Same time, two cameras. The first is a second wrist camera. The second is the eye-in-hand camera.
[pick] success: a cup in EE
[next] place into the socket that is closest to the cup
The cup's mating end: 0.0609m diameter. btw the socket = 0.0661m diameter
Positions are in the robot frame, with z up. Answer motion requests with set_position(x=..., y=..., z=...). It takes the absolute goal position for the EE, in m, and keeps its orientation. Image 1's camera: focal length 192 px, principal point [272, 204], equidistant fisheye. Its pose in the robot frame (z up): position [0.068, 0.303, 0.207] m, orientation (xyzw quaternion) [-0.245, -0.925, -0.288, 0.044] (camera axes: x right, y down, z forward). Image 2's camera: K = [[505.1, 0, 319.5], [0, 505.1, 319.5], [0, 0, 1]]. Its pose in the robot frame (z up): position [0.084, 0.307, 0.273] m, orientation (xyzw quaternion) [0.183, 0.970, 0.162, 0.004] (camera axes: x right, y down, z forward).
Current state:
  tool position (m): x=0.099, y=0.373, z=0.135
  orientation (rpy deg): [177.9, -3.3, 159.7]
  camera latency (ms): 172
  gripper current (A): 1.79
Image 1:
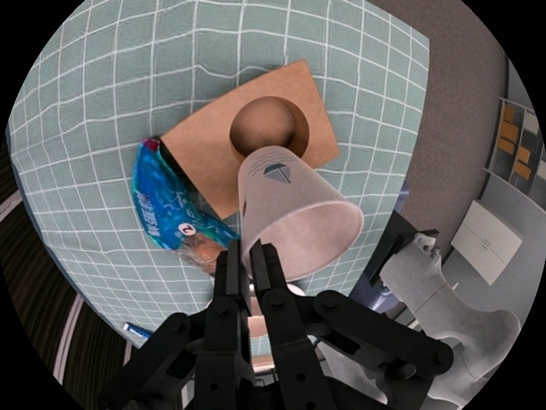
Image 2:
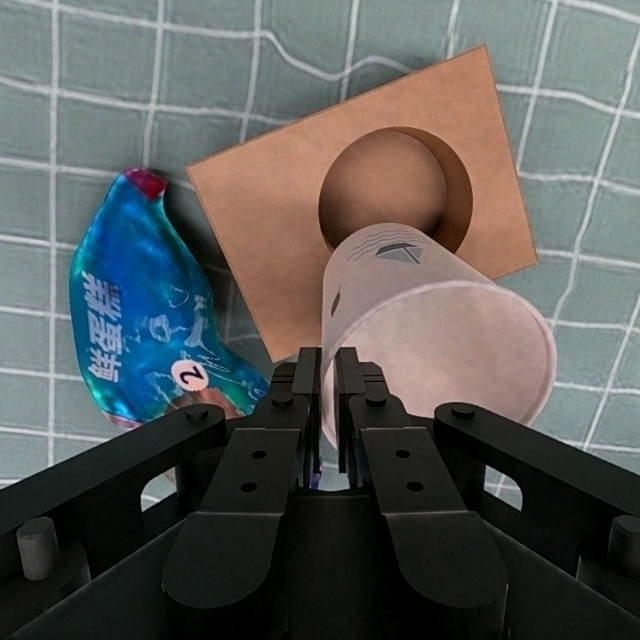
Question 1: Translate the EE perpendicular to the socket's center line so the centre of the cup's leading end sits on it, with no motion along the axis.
set_position(x=0.083, y=0.349, z=0.135)
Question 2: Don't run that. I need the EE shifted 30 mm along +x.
set_position(x=0.129, y=0.373, z=0.135)
